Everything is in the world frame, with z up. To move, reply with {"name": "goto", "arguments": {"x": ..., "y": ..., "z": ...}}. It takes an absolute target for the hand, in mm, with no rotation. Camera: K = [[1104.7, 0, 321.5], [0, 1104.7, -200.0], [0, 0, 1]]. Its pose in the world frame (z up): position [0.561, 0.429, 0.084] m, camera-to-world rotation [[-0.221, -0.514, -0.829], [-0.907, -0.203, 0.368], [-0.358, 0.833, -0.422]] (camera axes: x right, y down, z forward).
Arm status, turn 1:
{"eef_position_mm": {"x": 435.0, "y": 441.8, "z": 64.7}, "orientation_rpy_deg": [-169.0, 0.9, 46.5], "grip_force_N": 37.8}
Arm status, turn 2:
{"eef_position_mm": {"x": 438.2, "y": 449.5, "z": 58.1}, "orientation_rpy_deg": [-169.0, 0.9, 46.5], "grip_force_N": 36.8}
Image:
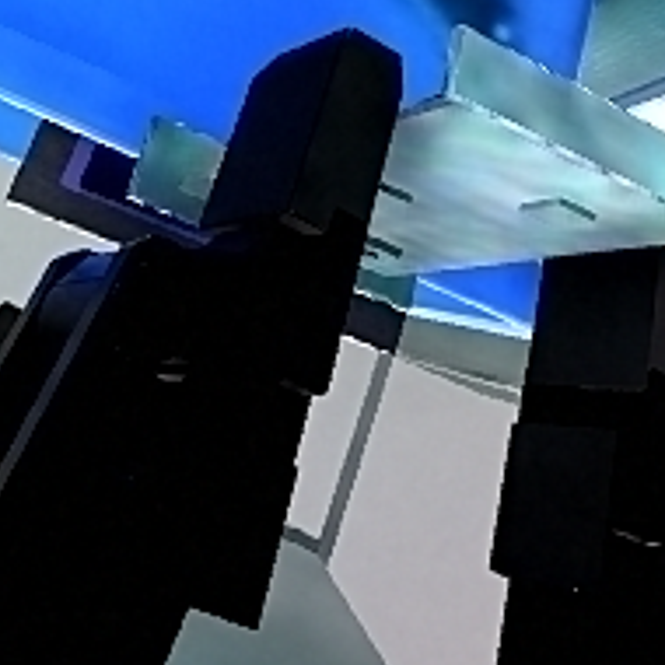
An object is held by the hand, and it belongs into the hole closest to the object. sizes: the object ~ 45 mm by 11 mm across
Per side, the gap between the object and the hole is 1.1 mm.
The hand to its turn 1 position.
{"name": "goto", "arguments": {"x": 435.0, "y": 441.8, "z": 64.7}}
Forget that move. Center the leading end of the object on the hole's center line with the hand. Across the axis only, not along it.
{"name": "goto", "arguments": {"x": 439.4, "y": 451.8, "z": 55.5}}
